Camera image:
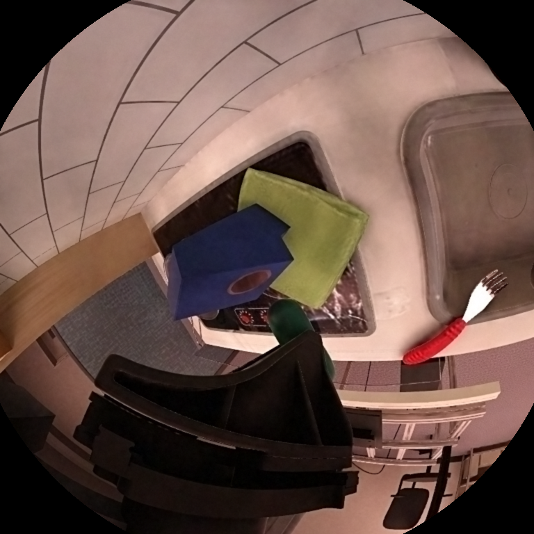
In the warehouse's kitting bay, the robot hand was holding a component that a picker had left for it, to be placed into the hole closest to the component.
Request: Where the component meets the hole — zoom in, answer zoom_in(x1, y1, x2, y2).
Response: zoom_in(210, 250, 320, 360)
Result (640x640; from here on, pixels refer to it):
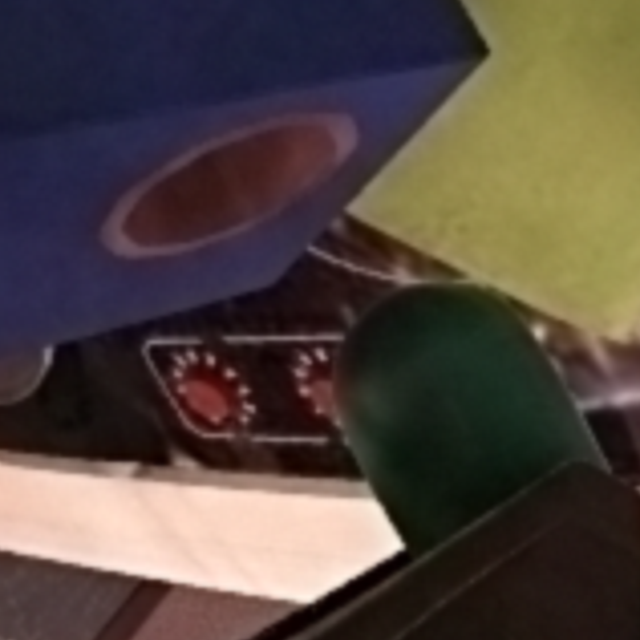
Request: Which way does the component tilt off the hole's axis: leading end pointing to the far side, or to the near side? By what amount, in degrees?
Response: Near side, 3°
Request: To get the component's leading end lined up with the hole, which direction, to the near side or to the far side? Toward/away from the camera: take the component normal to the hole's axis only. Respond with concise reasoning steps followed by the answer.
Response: Leading end at [388, 295], hole at [231, 189]
Gap along the axis ≈ 16.5 mm
Pushed straight in, it lands at [330, 180]
Its miss has a component of 35.5 px to the far side
Scale that way ≈ 2.65 px/mm
Offset = 35.5 / 2.65 = 13.4 mm
Answer: Near side
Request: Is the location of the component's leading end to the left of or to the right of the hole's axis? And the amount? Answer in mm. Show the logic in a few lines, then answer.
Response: Leading end at [388, 295], hole at [231, 189]
Gap along the axis ≈ 16.5 mm
Pushed straight in, it lands at [330, 180]
Its miss has a component of 92.5 px right
Scale that way ≈ 8.28 px/mm
Offset = 92.5 / 8.28 = 11.2 mm
Answer: Right, 11.2 mm
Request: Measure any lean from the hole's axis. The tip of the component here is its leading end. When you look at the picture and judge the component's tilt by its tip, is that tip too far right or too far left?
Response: The tip is too far left.
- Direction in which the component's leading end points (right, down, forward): [-0.46, -0.83, 0.32]
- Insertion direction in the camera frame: [-0.43, -0.83, 0.36]
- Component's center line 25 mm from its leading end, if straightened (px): [480, 477]
